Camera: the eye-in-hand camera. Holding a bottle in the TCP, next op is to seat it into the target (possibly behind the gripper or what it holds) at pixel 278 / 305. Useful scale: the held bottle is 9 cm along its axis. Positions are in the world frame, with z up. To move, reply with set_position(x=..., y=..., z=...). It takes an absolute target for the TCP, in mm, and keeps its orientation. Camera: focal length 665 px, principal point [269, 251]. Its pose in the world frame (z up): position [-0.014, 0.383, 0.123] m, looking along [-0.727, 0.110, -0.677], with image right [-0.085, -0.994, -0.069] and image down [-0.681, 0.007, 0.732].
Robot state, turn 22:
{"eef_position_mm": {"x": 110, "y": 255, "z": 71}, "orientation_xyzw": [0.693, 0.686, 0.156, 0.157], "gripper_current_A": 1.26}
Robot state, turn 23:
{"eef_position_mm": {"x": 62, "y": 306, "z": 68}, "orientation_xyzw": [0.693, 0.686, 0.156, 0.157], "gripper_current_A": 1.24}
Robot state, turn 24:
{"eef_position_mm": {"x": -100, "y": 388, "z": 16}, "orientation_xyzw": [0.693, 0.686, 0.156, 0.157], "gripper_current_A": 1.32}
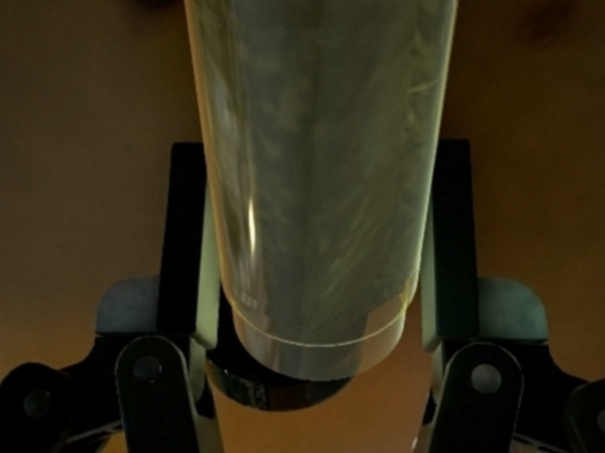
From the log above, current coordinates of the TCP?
{"x": -100, "y": 388, "z": 16}
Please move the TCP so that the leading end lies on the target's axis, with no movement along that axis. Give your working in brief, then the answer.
Now at {"x": -100, "y": 388, "z": 16}
Move by {"x": 0, "y": 10, "z": -5}
x: -100 + 0 = -100
y: 388 + 10 = 398
z: 16 - 5 = 11
Answer: set_position(x=-100, y=398, z=11)
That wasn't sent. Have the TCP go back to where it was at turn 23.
set_position(x=62, y=306, z=68)
